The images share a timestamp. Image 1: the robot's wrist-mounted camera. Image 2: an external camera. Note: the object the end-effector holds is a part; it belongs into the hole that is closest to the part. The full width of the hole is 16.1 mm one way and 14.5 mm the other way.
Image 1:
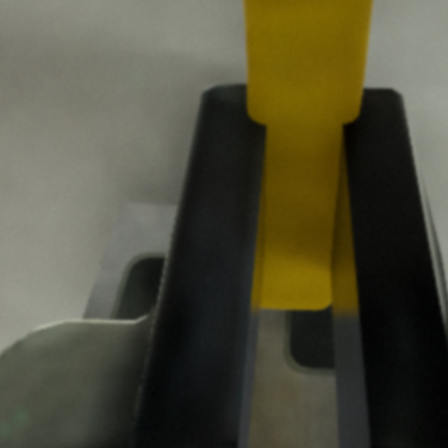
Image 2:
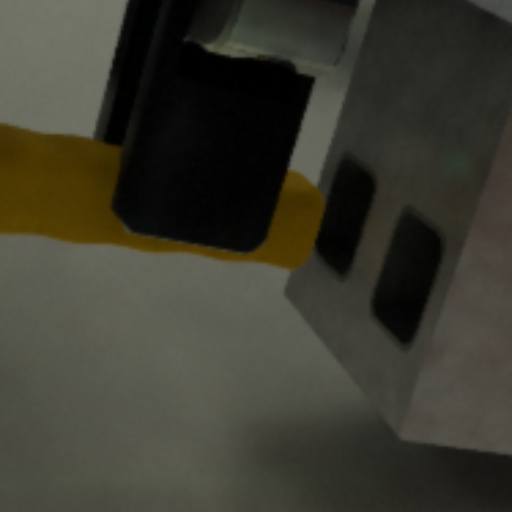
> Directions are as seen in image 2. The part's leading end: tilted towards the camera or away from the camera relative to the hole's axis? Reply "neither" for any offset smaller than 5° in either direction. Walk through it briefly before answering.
Leading end at x=311, y=222
30 mm back along its center line: x=111, y=193
If it were straight, that would be at x=112, y=184
The difference has a component of 0.3 px towards the camera
At about 2.09 px/mm, that's 0.3 / 2.09 = 0.1 mm
Its back end leans asin(0.1 / 30) = 0° that way
Answer: neither
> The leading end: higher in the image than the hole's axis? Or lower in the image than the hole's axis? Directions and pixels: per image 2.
lower
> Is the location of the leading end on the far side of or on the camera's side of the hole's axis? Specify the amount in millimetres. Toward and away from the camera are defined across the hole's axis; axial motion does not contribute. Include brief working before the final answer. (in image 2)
Image 2: leading end at x=311, y=222, hole at x=344, y=215
Image 1: leading end at x=292, y=278, hole at x=342, y=315
Let g be the gap along the axis, d the offset away from image 2's camera, and s the offset downward in image 2
s ≈ 1.9 mm
In image 2 it looks 4.4 mm out along the axis: 0.91 g + 0.42 d = 4.4
In image 1 it looks -7.3 mm across the axis (right is positive): 0.9 d - 0.43 s = -7.3
Solving: g = 8.2 mm, d = -7.2 mm
Answer: 7.2 mm to the camera's side
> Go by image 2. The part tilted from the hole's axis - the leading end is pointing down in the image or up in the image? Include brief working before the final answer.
Leading end at x=311, y=222
30 mm back along its center line: x=111, y=193
If it were straight, that would be at x=112, y=184
The difference has a component of 9.7 px down in the image
At about 7.37 px/mm, that's 9.7 / 7.37 = 1.3 mm
Its back end leans asin(1.3 / 30) = 2° that way, so its leading end points up in the image
Answer: up
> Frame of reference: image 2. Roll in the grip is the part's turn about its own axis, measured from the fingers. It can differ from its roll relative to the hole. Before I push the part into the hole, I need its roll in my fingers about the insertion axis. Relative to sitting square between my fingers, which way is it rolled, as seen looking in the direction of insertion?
Clockwise
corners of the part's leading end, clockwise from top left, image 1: x=259, y=242, x=330, y=245, x=330, y=319, x=250, y=314
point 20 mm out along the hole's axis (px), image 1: x=357, y=223
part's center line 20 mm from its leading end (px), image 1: x=296, y=168
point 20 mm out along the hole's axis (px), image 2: x=220, y=191
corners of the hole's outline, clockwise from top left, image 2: x=343, y=150, x=378, y=181, x=345, y=283, x=312, y=247
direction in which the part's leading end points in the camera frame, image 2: [0.91, 0.13, 0.39]
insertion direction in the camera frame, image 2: [0.91, 0.17, 0.38]
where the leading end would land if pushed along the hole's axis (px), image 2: x=362, y=232
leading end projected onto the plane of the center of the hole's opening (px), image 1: x=290, y=313
